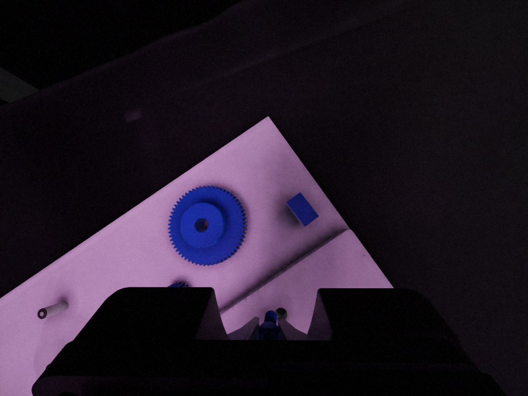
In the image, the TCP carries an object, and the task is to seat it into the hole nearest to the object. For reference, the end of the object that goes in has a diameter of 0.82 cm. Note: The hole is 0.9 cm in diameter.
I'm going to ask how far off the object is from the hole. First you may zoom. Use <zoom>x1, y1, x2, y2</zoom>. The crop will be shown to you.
<zoom>220, 260, 320, 360</zoom>
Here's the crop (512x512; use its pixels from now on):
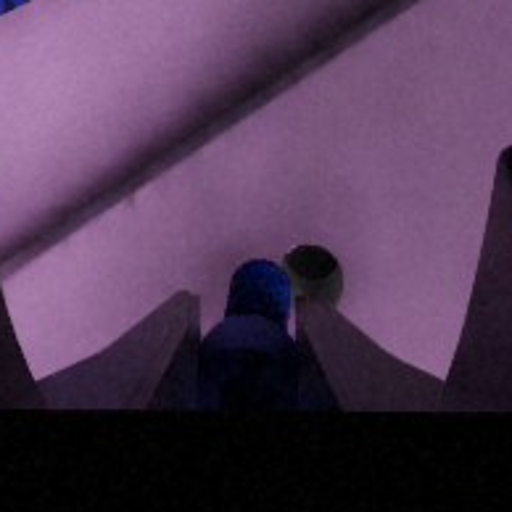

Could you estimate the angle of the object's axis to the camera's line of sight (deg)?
25°

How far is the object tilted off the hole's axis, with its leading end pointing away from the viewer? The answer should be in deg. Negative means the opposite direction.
-6

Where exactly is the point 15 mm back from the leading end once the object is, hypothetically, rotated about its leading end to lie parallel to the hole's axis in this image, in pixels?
(252, 333)

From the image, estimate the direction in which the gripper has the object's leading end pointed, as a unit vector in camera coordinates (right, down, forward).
[0.10, 0.03, 0.99]

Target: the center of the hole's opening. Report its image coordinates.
(309, 280)

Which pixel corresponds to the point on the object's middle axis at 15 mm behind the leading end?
(251, 346)

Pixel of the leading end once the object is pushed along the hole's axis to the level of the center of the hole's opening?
(264, 270)

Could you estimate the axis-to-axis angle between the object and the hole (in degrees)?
6°
